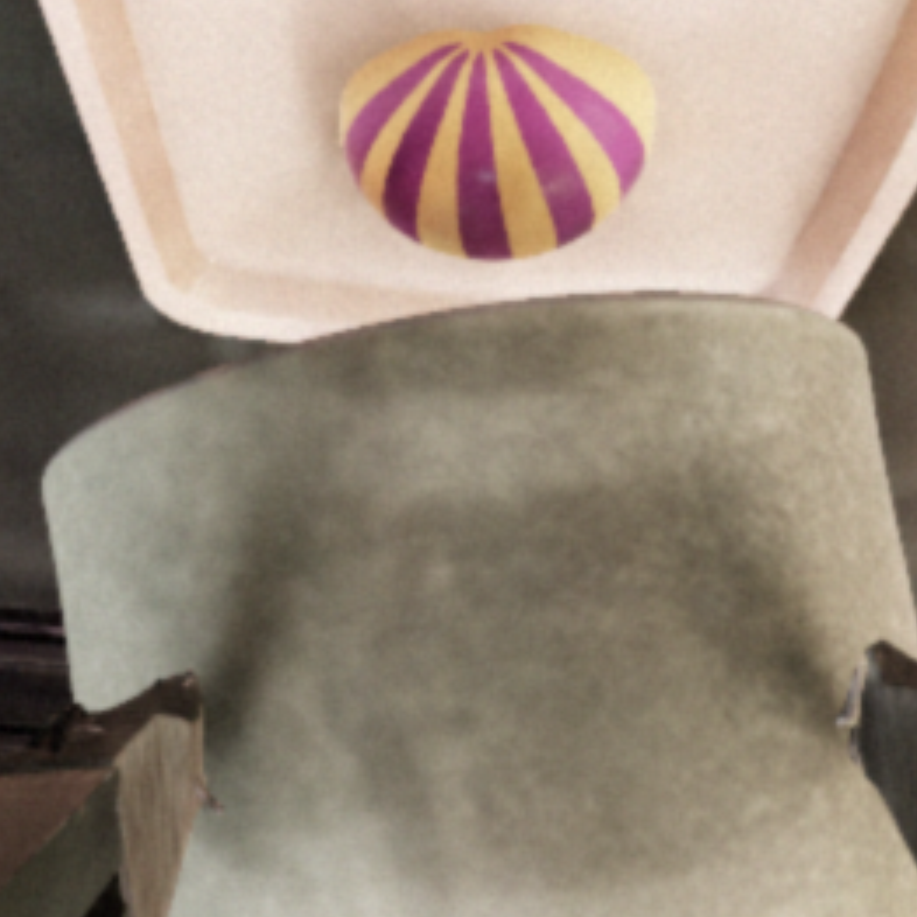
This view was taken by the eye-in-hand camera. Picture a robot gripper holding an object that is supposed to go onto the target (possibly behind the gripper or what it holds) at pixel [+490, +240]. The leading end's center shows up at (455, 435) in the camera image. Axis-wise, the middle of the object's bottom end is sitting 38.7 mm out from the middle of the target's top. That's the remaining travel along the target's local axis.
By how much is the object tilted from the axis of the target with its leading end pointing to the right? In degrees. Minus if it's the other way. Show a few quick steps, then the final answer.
Leading end at (455, 435)
50 mm back along its center line: (511, 768)
If it were straight, that would be at (434, 762)
The difference has a component of 78.0 px to the right
At about 7.13 px/mm, that's 78.0 / 7.13 = 10.9 mm
Its back end leans asin(10.9 / 50) = 13° that way, so its leading end points to the left
Final answer: -13
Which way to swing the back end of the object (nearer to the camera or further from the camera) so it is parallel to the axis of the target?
Nearer
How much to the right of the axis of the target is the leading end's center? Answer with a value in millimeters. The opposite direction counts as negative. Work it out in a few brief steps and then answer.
Leading end at (455, 435), target at (490, 240)
Gap along the axis ≈ 38.7 mm
Pushed straight on, it lands at (468, 231)
Its miss has a component of 23.0 px to the left
Scale that way ≈ 5.87 px/mm
Offset = 23.0 / 5.87 = 3.9 mm
Final answer: -3.9
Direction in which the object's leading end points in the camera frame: [-0.14, -0.94, 0.32]
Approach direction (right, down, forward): [0.09, -0.86, 0.50]
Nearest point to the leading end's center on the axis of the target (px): (480, 443)
